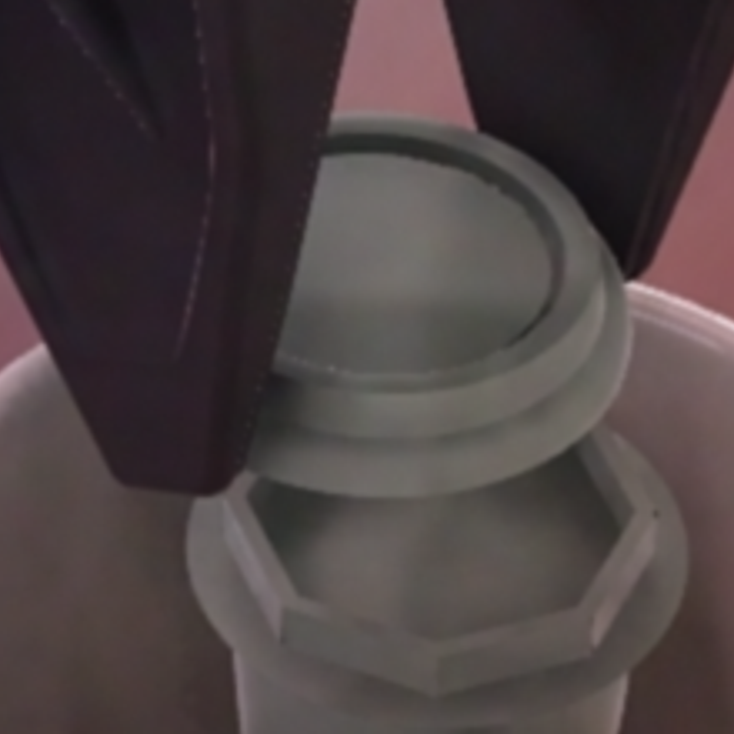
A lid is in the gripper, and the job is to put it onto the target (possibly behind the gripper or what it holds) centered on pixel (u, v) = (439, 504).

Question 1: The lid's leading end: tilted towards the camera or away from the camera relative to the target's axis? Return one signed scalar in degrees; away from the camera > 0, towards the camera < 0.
-2.8

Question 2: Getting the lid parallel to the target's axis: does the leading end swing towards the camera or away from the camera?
away

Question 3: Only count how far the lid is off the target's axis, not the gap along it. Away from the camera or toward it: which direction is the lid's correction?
Toward the camera.

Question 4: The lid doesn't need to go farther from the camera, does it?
No, it doesn't.

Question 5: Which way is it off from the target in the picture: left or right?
Left

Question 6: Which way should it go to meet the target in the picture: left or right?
Right
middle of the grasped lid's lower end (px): (372, 328)
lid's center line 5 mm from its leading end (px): (376, 273)
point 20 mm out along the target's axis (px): (448, 295)
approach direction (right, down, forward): [-0.04, 0.75, 0.66]
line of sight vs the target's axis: 46.1 degrees
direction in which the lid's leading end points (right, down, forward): [-0.07, 0.78, 0.62]
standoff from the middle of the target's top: 14.8 mm
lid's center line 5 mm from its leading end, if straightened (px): (374, 275)
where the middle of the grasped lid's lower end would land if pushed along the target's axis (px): (366, 482)
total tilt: 3.2 degrees
